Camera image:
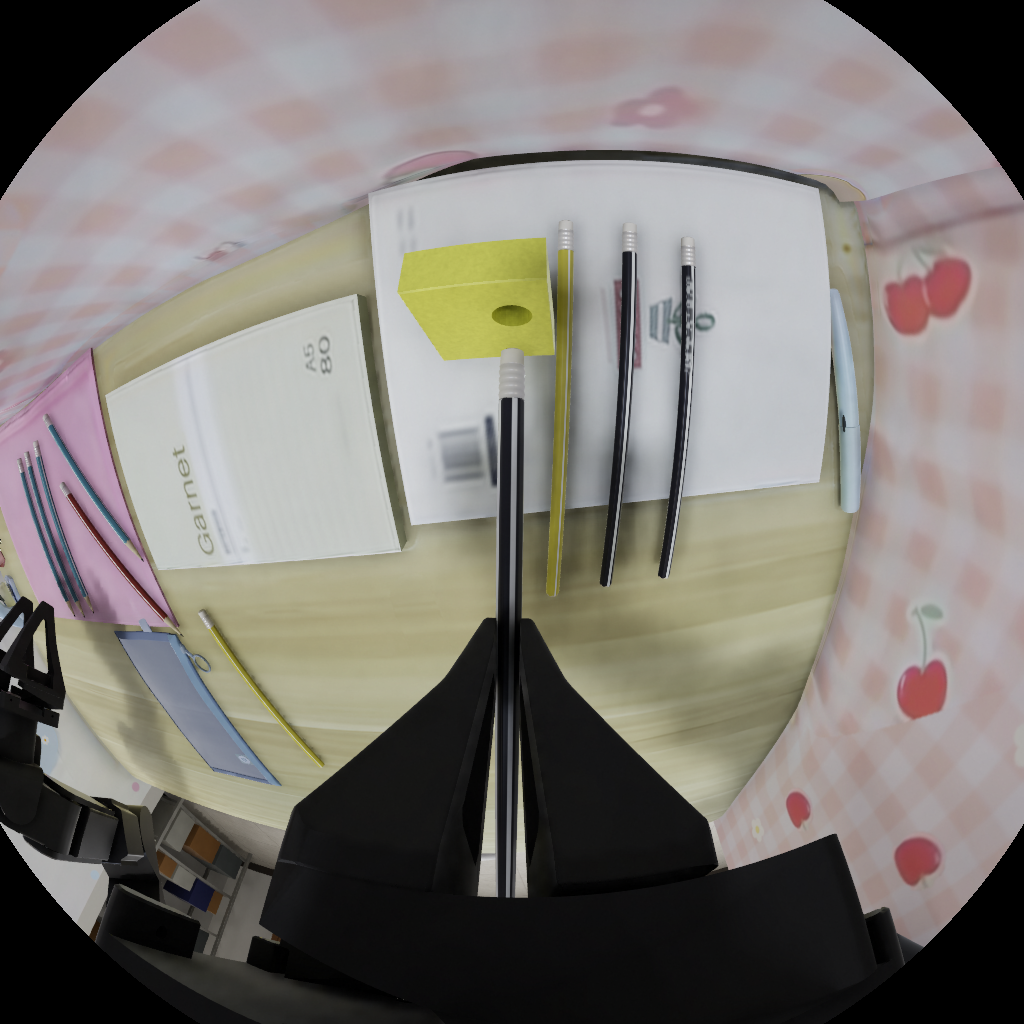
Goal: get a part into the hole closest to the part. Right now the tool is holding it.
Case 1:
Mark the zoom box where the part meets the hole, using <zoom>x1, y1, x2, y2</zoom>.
<zoom>440, 280, 630, 470</zoom>
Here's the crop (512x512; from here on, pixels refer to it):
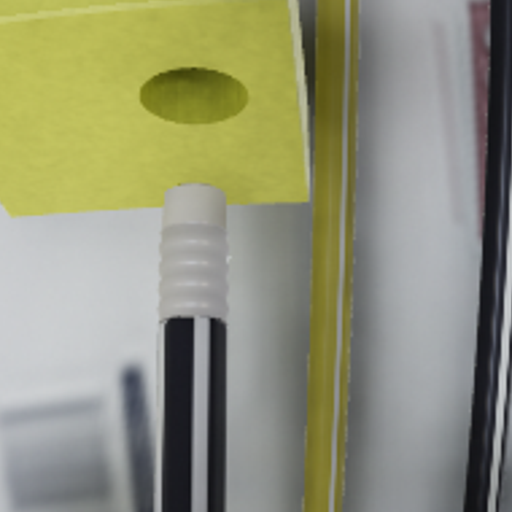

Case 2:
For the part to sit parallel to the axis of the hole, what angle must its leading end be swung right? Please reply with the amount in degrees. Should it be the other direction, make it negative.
0

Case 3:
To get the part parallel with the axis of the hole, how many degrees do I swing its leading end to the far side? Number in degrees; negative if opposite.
4

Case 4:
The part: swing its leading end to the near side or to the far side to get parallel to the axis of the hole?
far side

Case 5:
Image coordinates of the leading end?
(194, 191)

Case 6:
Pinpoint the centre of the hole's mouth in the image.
(193, 97)

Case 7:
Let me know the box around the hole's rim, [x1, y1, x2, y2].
[139, 67, 248, 124]

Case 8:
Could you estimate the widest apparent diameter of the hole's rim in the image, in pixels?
110 px

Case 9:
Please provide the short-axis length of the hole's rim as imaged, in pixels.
57 px

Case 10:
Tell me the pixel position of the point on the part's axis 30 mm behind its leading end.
(191, 466)

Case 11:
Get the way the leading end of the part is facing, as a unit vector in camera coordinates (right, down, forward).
[0.01, -1.00, 0.03]

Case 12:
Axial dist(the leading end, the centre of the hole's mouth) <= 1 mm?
no

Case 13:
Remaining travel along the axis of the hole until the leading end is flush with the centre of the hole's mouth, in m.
0.012 m

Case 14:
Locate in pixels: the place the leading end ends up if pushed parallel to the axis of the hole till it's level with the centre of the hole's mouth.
(197, 98)

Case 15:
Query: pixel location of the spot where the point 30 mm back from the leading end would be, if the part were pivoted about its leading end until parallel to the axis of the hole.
(189, 462)
